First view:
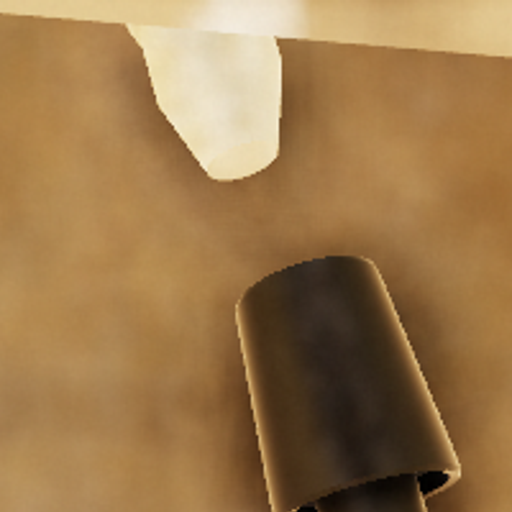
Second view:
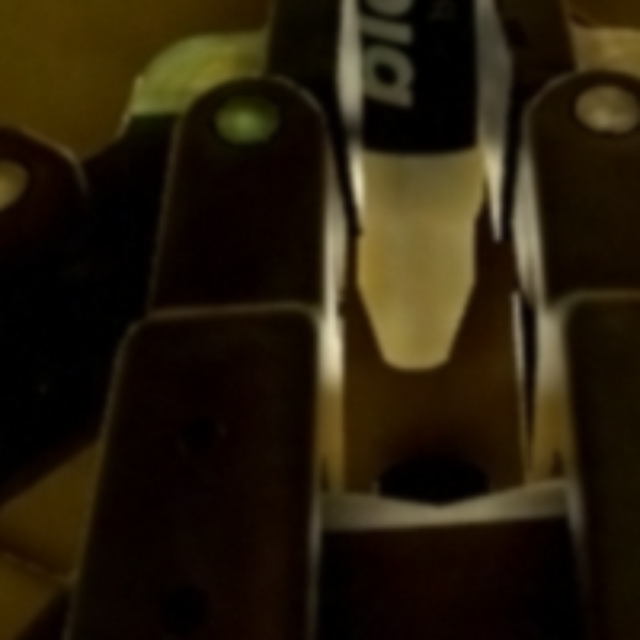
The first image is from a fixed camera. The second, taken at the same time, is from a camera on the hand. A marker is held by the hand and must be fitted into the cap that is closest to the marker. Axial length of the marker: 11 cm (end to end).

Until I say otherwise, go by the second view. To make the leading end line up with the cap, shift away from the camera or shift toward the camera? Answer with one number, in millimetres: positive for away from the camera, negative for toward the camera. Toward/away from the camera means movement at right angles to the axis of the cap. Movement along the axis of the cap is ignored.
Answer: -2
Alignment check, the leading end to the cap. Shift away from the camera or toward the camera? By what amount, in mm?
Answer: toward, 2 mm
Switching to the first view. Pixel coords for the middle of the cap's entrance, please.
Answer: (305, 290)
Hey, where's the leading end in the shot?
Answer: (242, 161)
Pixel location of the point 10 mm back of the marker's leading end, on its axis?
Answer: (219, 83)
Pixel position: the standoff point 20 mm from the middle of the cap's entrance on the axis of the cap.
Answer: (256, 126)
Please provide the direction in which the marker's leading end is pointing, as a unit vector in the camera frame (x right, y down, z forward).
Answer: [0.22, 0.94, -0.27]
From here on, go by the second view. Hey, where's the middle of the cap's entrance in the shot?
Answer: (433, 486)
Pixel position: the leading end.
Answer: (415, 355)
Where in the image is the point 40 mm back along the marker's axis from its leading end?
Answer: (415, 46)
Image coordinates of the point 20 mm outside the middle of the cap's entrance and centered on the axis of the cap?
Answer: (434, 341)
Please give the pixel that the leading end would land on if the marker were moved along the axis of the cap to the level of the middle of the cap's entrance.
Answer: (415, 479)
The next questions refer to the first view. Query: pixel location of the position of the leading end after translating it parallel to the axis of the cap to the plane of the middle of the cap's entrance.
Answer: (283, 302)
